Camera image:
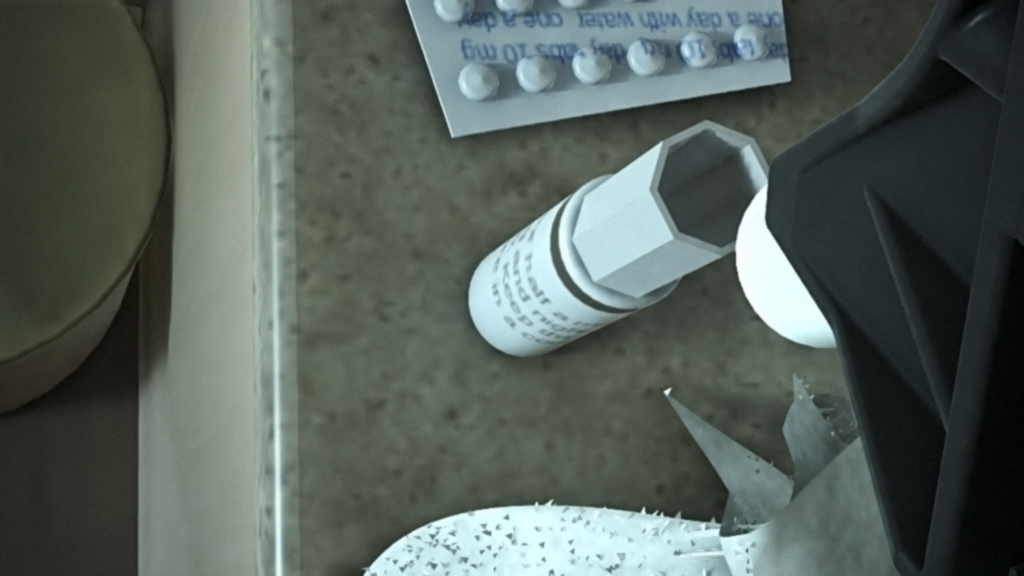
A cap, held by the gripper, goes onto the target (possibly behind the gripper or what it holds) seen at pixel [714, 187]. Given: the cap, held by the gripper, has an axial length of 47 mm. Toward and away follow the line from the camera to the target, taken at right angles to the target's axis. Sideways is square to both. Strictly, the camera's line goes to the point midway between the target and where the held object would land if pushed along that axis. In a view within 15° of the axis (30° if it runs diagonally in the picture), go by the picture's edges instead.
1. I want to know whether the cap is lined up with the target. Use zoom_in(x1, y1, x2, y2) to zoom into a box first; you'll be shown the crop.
zoom_in(450, 10, 960, 520)
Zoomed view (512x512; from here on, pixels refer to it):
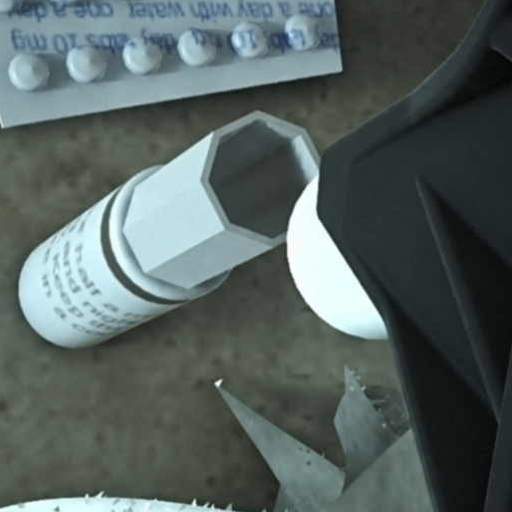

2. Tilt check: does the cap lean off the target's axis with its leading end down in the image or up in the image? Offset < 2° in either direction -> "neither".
neither

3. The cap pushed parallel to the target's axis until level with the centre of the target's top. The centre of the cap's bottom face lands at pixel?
x=314, y=272

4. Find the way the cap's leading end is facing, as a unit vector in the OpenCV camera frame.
[-0.28, 0.15, 0.95]

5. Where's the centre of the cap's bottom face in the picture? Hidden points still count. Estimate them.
x=365, y=250

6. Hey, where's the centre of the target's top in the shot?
x=265, y=178

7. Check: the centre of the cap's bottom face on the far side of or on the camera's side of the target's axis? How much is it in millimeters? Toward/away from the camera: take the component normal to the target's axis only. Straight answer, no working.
0 mm

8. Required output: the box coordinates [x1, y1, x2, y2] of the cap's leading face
[283, 164, 445, 338]

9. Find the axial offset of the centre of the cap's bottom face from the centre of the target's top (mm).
20 mm

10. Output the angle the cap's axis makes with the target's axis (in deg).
2°
